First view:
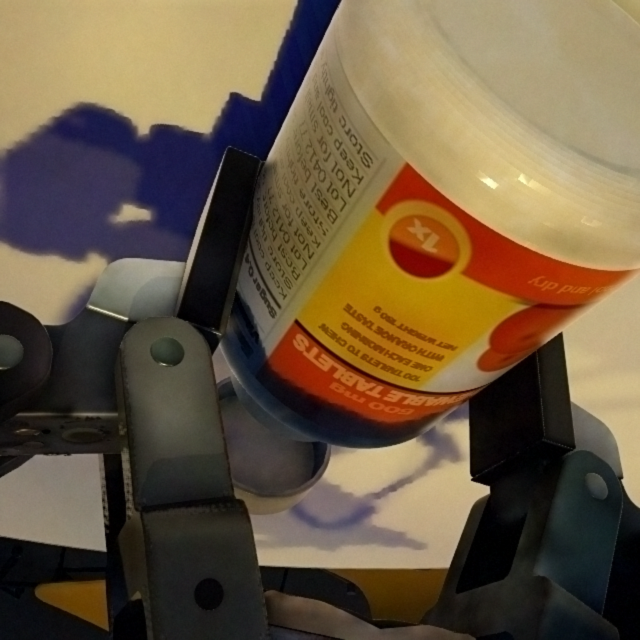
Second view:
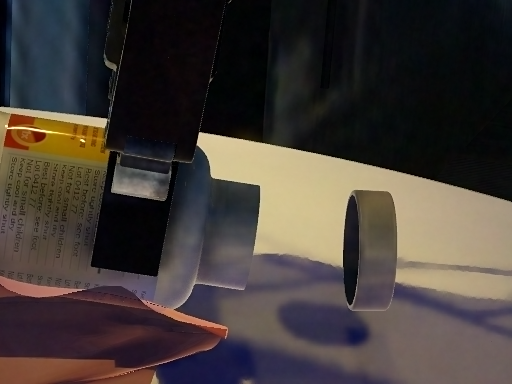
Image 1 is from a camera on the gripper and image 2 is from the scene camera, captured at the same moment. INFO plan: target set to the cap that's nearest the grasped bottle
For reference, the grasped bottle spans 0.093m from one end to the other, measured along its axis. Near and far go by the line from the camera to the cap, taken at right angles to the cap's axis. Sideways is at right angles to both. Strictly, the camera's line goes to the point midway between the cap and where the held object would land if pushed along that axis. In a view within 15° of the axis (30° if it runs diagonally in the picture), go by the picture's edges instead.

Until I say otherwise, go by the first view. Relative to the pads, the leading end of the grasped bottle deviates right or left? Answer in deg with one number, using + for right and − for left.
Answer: -1
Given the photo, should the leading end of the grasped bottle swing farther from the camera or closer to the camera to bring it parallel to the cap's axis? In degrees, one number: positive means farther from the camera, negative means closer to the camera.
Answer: -6
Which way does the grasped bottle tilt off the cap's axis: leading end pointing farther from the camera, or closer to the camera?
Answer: Farther
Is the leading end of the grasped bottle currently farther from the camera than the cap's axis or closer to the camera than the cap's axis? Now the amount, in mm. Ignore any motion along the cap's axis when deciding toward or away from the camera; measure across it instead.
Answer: Closer, 4.5 mm
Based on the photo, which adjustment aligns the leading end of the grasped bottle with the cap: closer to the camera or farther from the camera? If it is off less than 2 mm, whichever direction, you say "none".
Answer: Farther
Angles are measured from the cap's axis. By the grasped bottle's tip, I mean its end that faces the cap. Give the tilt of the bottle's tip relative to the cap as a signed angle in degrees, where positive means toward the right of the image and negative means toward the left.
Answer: -5°
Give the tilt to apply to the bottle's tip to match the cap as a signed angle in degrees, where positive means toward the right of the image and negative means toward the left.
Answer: +5°
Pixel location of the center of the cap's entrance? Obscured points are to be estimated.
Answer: (266, 430)
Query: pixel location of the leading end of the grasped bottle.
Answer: (299, 372)
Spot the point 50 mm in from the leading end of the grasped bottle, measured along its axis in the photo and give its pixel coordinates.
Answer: (403, 246)
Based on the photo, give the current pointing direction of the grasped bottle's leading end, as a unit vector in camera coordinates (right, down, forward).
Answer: [-0.39, 0.51, 0.76]
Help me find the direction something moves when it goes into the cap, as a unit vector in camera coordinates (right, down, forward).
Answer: [-0.37, 0.62, 0.70]
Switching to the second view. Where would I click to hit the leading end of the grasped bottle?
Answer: (251, 237)
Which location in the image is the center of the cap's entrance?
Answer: (351, 250)
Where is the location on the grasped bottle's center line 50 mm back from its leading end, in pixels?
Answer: (99, 214)
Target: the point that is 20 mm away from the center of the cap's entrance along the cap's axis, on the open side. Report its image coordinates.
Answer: (291, 248)
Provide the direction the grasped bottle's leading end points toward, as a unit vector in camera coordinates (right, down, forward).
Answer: [0.98, 0.15, 0.08]
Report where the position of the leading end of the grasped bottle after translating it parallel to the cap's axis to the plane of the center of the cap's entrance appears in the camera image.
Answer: (352, 240)
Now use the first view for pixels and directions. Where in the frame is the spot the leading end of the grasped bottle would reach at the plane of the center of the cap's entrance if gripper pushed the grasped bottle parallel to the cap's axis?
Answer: (257, 441)
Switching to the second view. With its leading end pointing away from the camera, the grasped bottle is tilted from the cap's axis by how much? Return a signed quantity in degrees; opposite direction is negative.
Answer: 0
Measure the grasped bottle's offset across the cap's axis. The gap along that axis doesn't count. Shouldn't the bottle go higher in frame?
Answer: No
